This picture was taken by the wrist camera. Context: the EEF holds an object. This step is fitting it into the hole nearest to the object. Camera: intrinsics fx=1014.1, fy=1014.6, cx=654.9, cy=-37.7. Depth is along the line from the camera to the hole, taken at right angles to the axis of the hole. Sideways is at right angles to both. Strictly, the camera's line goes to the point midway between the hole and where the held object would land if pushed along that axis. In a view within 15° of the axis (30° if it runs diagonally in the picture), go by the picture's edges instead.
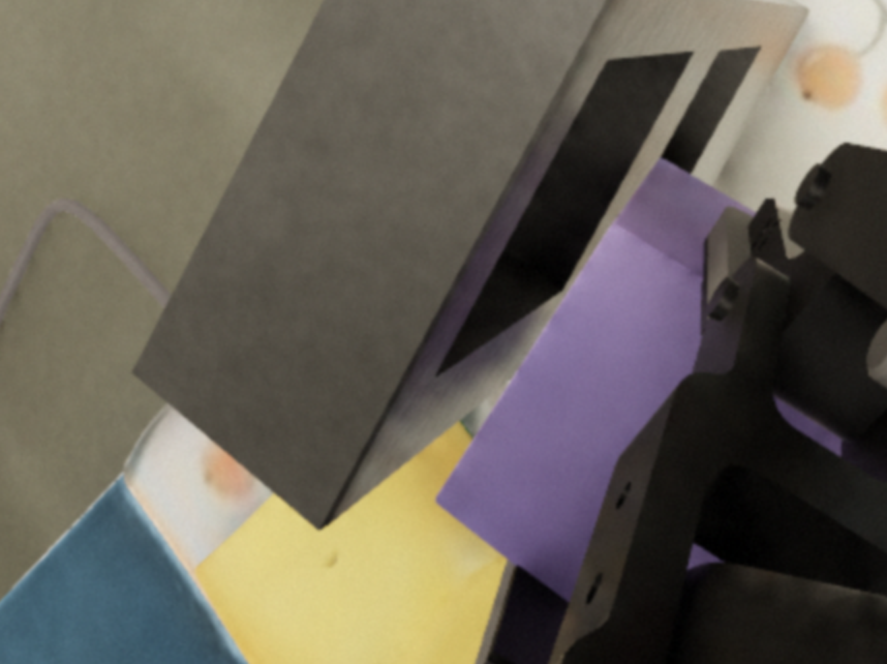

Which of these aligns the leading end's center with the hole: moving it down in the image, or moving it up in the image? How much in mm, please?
Up, 16.9 mm
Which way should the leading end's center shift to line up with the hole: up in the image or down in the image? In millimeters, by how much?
Up, 16.9 mm
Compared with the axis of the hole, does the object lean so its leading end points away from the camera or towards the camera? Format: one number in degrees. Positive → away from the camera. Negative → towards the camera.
-9.2
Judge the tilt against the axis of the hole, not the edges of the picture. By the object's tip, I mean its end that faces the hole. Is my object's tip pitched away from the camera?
No.
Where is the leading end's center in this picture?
(561, 305)
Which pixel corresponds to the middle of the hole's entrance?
(581, 193)
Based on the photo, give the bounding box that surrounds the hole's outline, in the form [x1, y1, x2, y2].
[432, 51, 694, 379]
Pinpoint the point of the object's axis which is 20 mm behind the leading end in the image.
(661, 376)
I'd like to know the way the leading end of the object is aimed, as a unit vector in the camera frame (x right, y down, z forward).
[-0.83, -0.54, 0.12]
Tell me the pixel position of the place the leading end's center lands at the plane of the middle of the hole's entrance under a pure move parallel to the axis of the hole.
(528, 282)
